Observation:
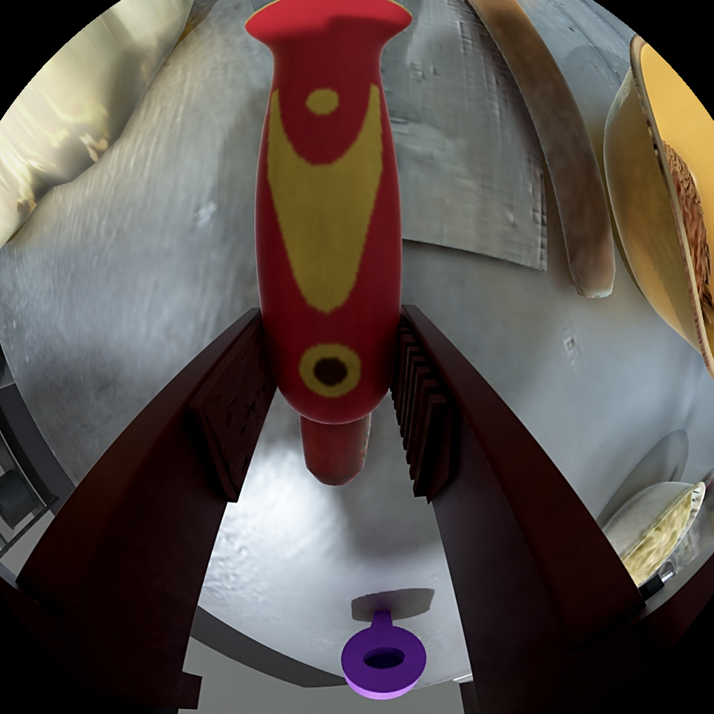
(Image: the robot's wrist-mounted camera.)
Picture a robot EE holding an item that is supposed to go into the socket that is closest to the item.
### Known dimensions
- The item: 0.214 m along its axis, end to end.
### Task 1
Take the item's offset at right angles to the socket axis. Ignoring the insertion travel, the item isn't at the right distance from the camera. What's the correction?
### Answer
Move it farther from the camera.

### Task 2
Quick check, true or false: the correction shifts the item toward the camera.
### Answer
False

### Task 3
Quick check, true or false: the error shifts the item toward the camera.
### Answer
True

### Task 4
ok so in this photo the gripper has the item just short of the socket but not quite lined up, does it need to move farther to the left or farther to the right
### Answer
farther to the right

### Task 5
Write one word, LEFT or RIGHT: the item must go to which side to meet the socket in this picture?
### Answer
RIGHT

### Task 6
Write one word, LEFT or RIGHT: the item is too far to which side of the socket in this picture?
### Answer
LEFT

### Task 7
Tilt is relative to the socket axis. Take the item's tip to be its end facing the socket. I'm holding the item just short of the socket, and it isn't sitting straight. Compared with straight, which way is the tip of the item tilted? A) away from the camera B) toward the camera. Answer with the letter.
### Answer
A
